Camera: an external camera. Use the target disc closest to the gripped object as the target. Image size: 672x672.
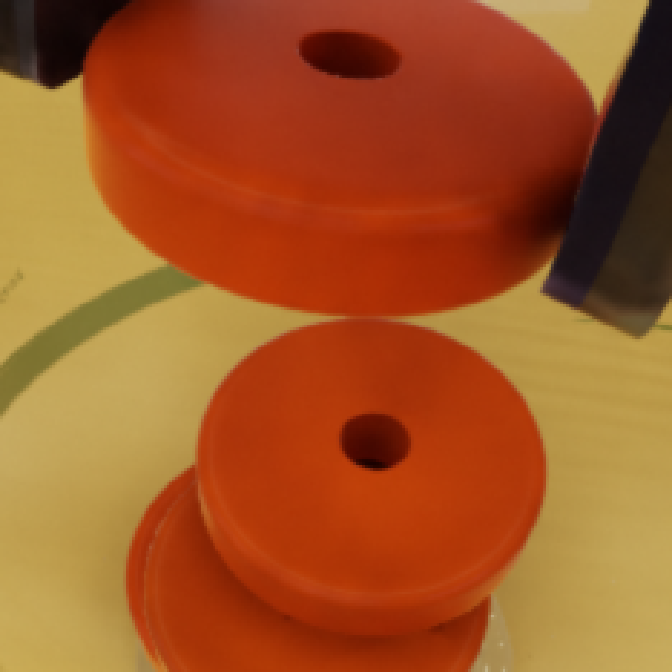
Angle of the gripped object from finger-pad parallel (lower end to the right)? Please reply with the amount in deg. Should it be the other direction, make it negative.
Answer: 0

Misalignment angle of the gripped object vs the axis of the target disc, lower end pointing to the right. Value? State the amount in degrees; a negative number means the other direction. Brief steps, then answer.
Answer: Lower end at [334, 156]
10 mm back along its center line: [351, 42]
If it were straight, that would be at [341, 44]
The difference has a component of 10.4 px to the right
At about 14.1 px/mm, that's 10.4 / 14.1 = 0.7 mm
Its upper end leans asin(0.7 / 10) = 4° that way, so its lower end points to the left
=> -4

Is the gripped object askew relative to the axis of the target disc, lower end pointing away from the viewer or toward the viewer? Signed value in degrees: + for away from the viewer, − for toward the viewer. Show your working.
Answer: If it were straight, the gripped object would be seen about 54° from end-on
It's seen about 57° from end-on
Its upper end leans 57 - 54 = 3° away from the viewer, so its lower end points toward the viewer
=> -3

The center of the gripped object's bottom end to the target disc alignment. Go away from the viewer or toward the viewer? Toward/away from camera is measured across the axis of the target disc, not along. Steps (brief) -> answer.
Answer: Lower end at [334, 156], target disc at [375, 439]
Gap along the axis ≈ 34.7 mm
Pushed straight on, it lands at [317, 426]
Its miss has a component of 7.2 px away from the viewer
Scale that way ≈ 7.59 px/mm
Offset = 7.2 / 7.59 = 0.9 mm
=> toward
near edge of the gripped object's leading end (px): [307, 325]
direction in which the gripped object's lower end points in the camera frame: [-0.10, 0.67, 0.73]
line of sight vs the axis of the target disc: 36°
